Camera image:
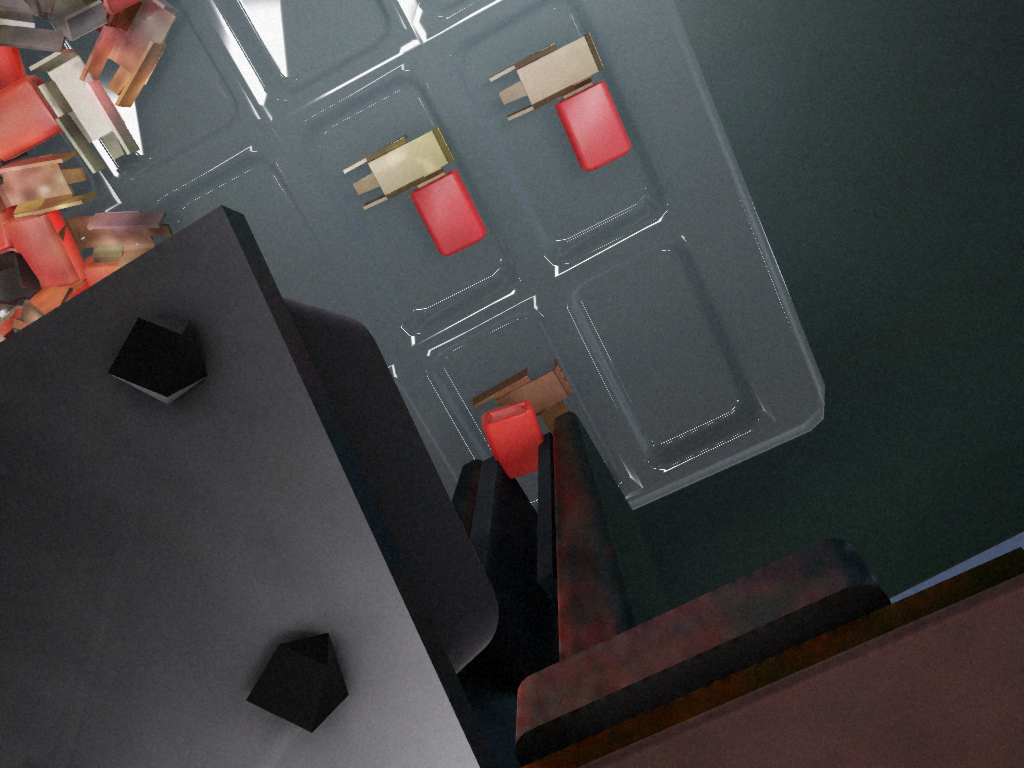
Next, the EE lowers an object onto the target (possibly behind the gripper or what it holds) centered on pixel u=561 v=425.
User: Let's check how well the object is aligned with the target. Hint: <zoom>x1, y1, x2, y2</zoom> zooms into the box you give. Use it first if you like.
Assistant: <zoom>400, 280, 600, 480</zoom>
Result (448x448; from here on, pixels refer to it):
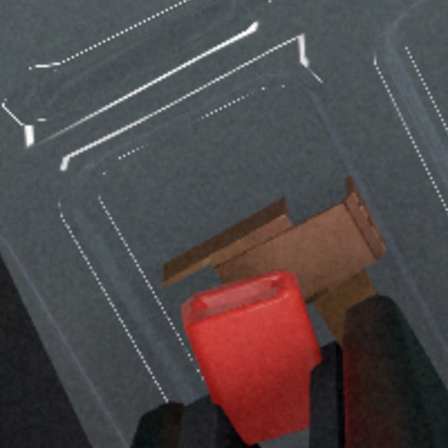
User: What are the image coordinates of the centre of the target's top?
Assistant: (361, 326)
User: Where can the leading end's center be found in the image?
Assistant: (258, 341)
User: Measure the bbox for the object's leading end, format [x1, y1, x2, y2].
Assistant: [179, 260, 334, 419]
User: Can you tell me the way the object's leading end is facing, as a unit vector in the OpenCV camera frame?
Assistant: [-0.09, -0.51, 0.85]
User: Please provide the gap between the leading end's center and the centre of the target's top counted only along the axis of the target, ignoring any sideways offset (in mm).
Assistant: 10 mm
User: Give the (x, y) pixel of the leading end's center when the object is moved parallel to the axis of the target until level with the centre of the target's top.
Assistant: (253, 285)
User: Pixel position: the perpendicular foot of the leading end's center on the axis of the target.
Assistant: (373, 385)
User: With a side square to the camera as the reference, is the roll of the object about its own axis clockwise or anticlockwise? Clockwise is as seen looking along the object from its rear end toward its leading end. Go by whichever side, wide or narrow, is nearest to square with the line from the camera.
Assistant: Anticlockwise
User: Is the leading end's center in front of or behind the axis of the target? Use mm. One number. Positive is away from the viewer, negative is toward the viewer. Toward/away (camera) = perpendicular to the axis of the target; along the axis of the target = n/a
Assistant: -5
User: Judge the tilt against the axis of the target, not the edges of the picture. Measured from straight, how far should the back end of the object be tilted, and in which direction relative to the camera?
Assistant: 10°, toward the camera
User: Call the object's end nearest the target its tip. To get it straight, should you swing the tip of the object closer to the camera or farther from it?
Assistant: farther
